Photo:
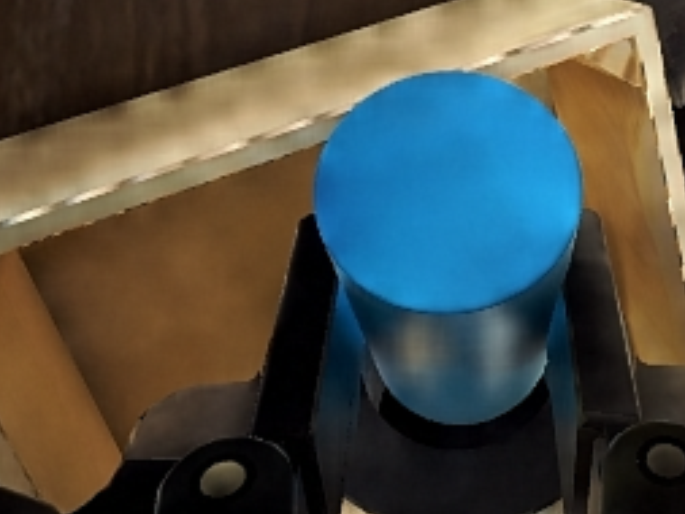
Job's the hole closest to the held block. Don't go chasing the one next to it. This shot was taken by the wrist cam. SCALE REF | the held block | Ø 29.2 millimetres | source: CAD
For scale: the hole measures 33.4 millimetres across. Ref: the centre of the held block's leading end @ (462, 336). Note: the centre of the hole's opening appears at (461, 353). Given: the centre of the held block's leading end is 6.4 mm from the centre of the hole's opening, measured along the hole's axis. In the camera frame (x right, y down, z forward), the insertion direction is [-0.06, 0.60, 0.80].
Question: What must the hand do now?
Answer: Tilt the held block's back end 10° further from the camera, pivoting on its leading end. Then guide it straight in.
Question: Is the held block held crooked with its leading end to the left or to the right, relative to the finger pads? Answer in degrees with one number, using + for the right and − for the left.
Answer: 1
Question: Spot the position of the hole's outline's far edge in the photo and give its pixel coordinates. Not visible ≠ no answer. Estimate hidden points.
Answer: (455, 269)
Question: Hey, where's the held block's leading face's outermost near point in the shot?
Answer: (469, 425)
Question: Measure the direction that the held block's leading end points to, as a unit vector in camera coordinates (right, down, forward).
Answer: [-0.08, 0.44, 0.89]
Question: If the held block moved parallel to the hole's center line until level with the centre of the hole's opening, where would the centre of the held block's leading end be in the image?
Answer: (464, 353)
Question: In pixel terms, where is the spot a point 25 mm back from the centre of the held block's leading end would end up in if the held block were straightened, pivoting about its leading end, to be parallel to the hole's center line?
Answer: (457, 257)
